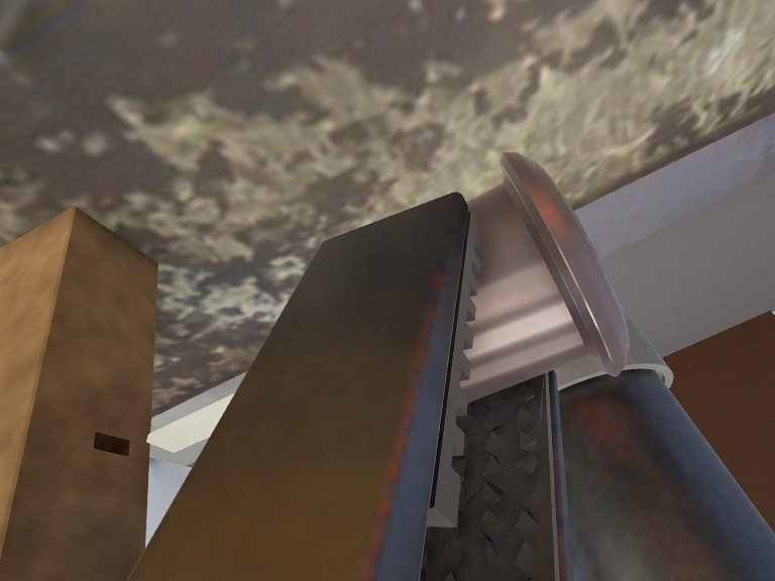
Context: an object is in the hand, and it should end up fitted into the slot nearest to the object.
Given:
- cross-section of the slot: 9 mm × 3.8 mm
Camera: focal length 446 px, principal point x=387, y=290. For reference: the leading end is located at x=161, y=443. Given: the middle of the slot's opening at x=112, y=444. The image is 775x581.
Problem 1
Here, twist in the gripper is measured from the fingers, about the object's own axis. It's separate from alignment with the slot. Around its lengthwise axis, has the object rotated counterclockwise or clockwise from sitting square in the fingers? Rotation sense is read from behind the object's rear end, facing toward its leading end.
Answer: counterclockwise
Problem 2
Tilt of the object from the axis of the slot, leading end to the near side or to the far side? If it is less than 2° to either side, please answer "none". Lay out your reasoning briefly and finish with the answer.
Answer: If it were straight, the object would be seen about 50° from end-on
It's seen about 42° from end-on
Its rear end leans 50 - 42 = 8° to the near side, so its leading end points to the far side
Answer: far side
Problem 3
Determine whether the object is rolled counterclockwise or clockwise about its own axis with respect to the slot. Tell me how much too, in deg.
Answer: 10° clockwise
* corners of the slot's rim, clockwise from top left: x=95, y=431, x=129, y=440, x=128, y=456, x=93, y=448
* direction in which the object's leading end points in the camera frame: [-0.86, 0.43, 0.29]
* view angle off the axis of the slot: 46°
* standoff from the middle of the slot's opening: 11.3 mm
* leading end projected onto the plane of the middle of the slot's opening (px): x=118, y=463
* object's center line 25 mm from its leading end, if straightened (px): x=259, y=398
